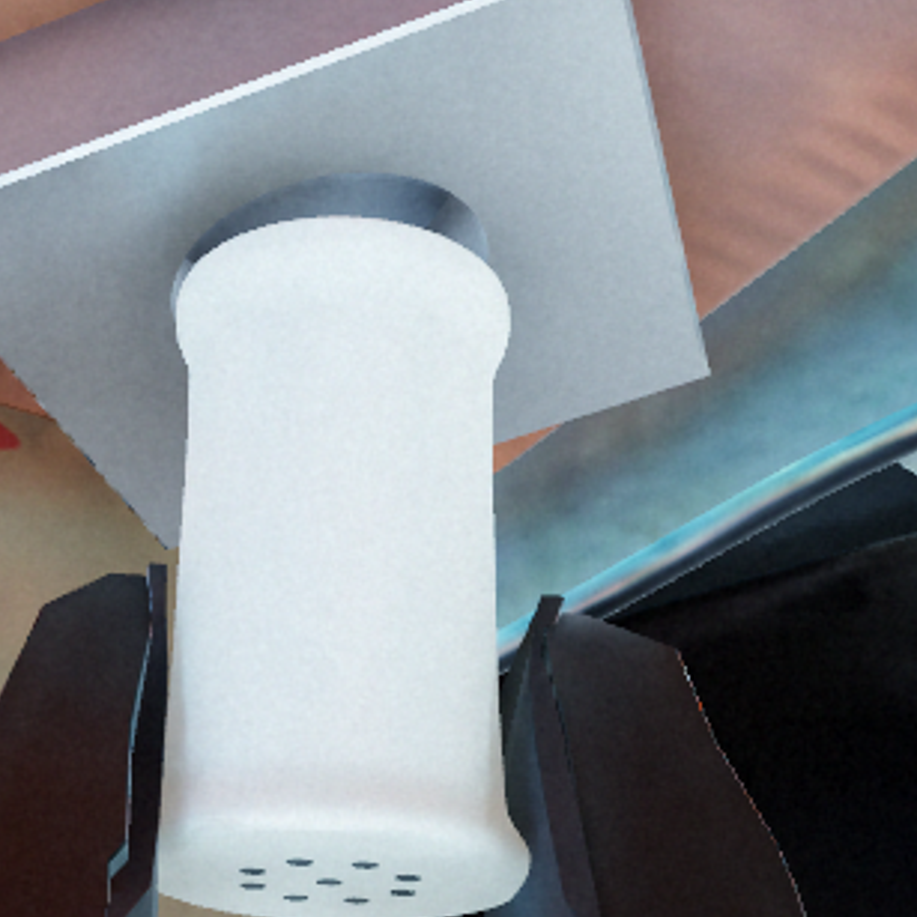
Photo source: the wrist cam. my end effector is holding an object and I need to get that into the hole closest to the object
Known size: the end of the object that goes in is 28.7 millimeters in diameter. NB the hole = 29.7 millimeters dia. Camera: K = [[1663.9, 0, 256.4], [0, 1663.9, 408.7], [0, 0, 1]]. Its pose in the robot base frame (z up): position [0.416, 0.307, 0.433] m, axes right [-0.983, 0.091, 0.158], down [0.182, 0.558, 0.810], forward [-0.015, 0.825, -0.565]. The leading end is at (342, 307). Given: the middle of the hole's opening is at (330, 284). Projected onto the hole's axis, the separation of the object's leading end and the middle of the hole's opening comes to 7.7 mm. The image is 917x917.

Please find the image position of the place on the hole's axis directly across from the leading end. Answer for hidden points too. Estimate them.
(346, 349)
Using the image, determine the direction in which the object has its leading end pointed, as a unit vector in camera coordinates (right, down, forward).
[0.04, -0.88, 0.48]
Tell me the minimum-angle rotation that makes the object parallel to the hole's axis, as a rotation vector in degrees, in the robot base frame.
[5, -12, 0]
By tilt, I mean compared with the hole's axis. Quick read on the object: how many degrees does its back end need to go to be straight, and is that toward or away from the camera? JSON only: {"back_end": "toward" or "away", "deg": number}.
{"back_end": "toward", "deg": 4}
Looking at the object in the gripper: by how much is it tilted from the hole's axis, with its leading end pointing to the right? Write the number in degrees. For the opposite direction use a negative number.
13
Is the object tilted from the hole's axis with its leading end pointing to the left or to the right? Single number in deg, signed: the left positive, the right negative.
-13
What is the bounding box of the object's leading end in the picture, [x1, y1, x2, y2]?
[177, 211, 507, 388]
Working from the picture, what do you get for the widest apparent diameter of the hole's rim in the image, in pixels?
322 px
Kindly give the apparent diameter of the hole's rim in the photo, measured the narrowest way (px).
199 px
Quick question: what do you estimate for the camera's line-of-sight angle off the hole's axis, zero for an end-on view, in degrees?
52°
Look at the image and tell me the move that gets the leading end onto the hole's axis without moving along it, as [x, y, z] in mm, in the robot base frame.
[-0.1, 6.2, 0.0]
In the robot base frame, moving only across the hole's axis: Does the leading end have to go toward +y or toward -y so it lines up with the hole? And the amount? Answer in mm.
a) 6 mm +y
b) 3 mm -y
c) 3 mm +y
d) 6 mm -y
a
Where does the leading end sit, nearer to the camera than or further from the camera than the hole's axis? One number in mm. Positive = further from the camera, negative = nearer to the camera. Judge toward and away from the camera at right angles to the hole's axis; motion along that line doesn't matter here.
-6
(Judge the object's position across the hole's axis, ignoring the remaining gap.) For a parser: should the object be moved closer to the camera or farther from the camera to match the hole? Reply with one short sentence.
It should be moved farther from the camera.
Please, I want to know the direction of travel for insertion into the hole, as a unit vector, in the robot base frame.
[0.00, 0.00, -1.00]
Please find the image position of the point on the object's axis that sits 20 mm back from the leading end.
(337, 516)
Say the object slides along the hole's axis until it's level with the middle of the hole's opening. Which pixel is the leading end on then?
(326, 241)
